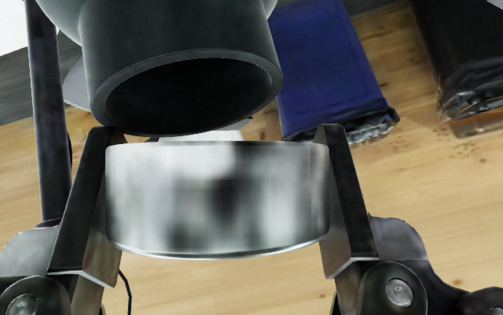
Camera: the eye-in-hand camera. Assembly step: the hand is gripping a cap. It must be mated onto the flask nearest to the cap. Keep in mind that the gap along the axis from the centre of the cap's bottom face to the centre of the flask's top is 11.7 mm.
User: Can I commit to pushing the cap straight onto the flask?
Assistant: Not yet. Swing the cap's back end 12° right and 13° to the near side, pivoting on its leading end. Shift the cap 4.7 mm left and 4.5 mm to the near side. Then guide it straight on.
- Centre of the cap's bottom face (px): (221, 147)
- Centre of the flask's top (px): (193, 104)
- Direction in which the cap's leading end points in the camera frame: [-0.01, -1.00, 0.02]
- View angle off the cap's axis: 87°
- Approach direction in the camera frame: [-0.23, -0.95, 0.21]
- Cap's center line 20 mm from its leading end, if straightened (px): (237, 221)
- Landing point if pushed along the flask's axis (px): (212, 107)
